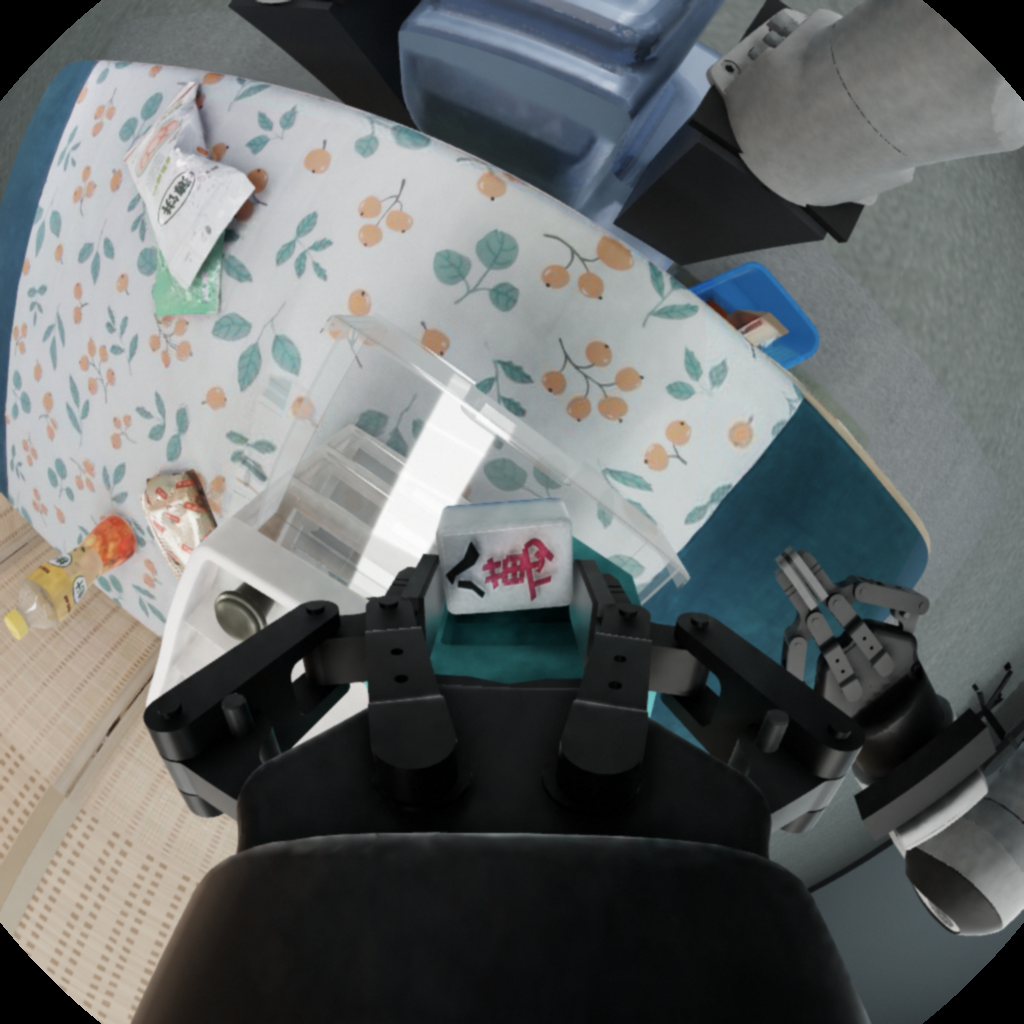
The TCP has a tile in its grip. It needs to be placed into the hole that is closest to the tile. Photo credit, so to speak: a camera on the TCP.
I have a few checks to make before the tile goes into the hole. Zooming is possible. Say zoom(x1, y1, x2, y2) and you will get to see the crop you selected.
zoom(340, 430, 610, 700)
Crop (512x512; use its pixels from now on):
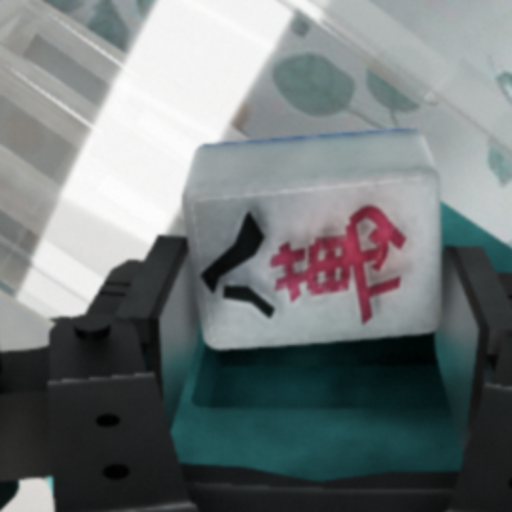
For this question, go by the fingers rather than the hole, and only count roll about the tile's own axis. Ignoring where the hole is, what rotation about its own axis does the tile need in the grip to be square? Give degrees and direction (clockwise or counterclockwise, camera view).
2° clockwise
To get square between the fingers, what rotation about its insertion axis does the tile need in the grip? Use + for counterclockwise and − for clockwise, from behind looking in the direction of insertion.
-2°
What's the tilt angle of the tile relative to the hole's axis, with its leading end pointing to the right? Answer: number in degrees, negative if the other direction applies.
1
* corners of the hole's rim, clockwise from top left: (211, 322), (446, 319), (455, 406), (188, 406)
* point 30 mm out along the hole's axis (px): (315, 228)
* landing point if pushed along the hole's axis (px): (324, 347)
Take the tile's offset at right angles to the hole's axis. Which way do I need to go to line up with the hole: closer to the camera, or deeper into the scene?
Closer to the camera.
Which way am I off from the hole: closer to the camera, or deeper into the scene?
Deeper into the scene.
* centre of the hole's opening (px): (324, 362)
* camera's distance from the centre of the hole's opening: 16.6 cm
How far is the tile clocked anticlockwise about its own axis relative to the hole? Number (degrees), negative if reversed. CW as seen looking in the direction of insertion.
5
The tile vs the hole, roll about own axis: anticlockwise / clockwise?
anticlockwise
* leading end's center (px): (321, 315)
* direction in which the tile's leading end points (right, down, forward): [0.07, 0.92, 0.37]
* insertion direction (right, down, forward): [0.05, 0.90, 0.43]
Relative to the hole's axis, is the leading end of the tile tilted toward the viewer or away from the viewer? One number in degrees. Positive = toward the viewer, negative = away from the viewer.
4
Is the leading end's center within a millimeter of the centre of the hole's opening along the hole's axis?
no
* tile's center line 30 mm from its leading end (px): (309, 171)
